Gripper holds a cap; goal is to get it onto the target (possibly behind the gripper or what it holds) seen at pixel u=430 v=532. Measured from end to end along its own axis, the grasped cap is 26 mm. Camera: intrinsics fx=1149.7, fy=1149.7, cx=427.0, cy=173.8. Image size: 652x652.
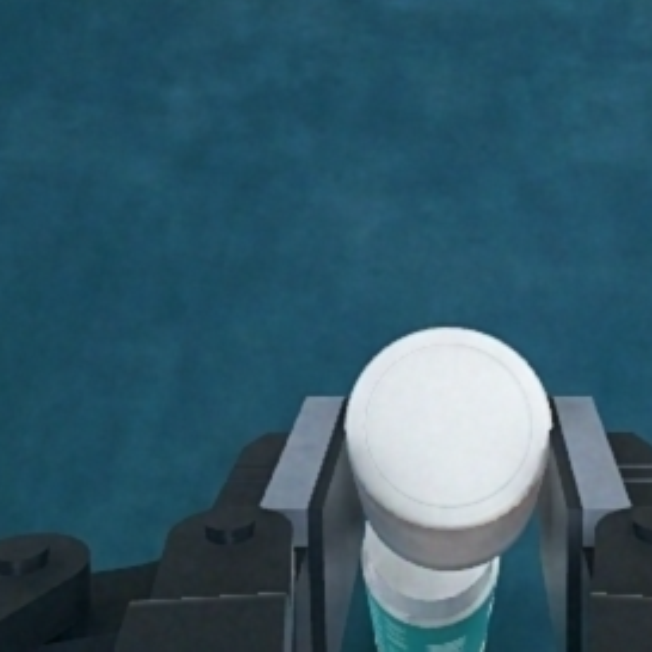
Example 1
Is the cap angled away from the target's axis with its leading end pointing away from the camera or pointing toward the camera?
away
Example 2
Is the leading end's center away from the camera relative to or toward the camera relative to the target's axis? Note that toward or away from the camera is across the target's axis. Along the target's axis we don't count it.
toward
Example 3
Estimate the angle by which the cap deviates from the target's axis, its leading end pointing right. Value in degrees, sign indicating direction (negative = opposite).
0
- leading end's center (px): [448, 478]
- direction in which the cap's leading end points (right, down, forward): [0.02, 0.49, 0.87]
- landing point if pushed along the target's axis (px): [446, 546]
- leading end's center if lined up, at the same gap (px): [429, 461]
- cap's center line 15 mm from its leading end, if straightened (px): [449, 440]
